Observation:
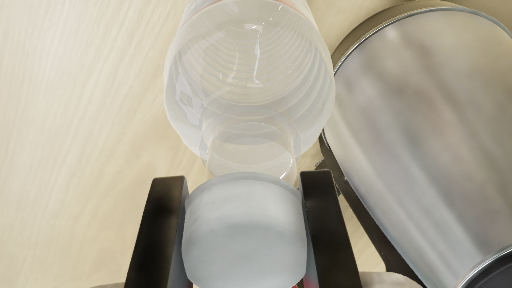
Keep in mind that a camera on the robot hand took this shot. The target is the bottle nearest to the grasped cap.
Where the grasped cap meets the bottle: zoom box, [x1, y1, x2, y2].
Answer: [130, 38, 380, 288]
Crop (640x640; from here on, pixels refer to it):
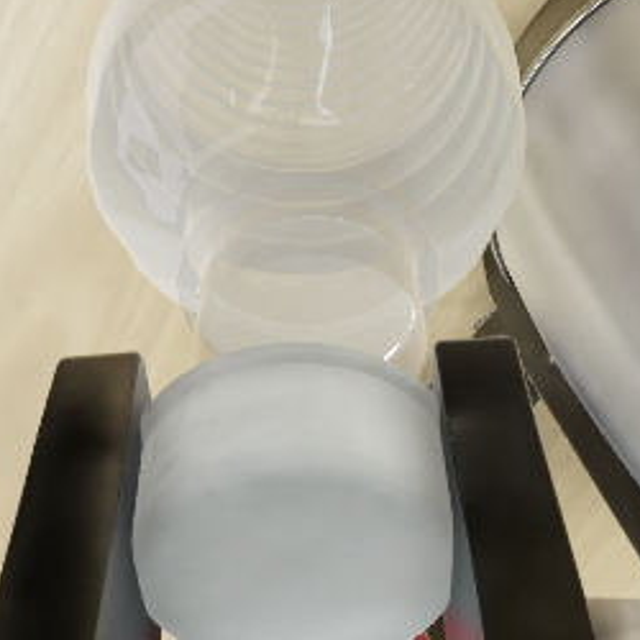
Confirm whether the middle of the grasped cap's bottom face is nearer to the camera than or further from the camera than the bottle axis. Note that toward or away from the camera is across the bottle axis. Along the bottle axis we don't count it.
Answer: Nearer
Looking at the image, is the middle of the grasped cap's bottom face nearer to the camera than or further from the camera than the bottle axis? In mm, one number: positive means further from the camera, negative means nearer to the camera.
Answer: -4
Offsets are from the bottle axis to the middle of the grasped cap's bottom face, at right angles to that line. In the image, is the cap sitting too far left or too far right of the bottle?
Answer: Left
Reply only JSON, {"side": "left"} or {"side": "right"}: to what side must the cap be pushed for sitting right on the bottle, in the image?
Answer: {"side": "right"}
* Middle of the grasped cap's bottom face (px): [296, 465]
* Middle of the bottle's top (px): [308, 308]
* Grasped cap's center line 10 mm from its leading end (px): [296, 557]
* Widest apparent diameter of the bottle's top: 222 px
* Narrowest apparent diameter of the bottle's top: 174 px
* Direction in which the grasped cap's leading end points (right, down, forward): [-0.03, -0.60, 0.80]
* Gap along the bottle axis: 28 mm
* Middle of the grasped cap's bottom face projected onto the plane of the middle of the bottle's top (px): [294, 277]
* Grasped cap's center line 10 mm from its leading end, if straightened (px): [296, 556]
